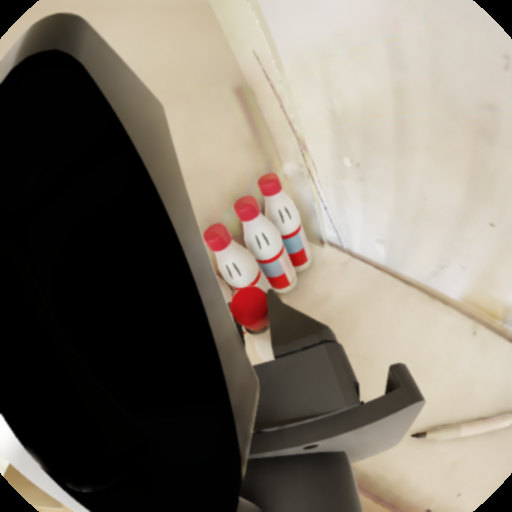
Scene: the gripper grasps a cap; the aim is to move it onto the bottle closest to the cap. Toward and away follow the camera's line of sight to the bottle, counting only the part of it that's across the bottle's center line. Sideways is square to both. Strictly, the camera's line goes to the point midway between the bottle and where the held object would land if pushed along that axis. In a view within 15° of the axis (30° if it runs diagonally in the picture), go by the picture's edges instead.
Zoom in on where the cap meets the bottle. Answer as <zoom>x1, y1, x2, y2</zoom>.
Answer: <zoom>210, 250, 310, 350</zoom>
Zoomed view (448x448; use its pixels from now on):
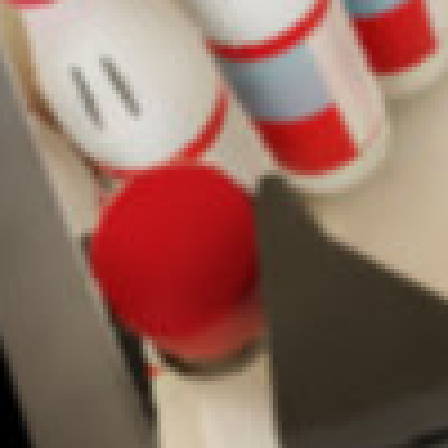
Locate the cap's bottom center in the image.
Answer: (203, 272)
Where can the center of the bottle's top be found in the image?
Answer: (215, 309)
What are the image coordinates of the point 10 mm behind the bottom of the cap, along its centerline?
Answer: (182, 252)
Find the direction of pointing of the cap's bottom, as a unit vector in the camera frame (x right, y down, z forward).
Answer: [0.28, 0.47, 0.84]
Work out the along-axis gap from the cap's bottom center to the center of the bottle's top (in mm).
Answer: 3
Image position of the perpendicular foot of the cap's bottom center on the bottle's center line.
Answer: (208, 301)
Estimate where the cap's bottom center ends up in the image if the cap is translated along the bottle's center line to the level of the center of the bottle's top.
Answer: (210, 280)
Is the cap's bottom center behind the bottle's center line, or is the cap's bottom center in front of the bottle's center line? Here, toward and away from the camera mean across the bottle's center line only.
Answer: behind
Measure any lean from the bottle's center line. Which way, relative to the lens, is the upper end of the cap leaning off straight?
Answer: Toward the lens
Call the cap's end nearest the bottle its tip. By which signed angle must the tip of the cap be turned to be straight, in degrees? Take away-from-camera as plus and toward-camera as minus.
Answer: -10.4°
